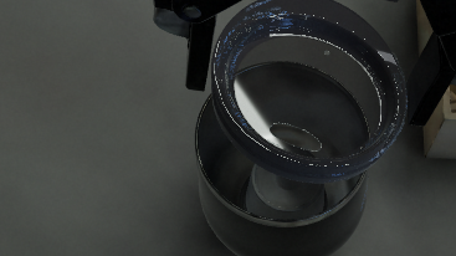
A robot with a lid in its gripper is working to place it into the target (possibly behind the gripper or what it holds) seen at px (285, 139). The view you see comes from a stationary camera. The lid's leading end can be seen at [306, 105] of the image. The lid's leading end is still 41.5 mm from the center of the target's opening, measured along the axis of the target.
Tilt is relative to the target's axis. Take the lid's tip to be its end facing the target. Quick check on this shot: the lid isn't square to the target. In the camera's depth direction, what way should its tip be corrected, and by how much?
Away from the camera, 12°
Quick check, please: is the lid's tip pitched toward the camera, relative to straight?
Yes
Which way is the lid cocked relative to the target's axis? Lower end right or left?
Left
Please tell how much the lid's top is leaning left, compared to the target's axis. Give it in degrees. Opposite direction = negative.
-10
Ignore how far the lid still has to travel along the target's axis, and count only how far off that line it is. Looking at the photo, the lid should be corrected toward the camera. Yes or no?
No
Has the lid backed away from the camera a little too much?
No
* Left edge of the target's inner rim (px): [197, 133]
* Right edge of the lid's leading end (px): [393, 121]
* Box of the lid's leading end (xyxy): [211, 33, 393, 184]
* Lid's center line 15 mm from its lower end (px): [314, 83]
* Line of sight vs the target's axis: 22 degrees
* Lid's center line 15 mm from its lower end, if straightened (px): [307, 89]
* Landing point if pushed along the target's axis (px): [303, 143]
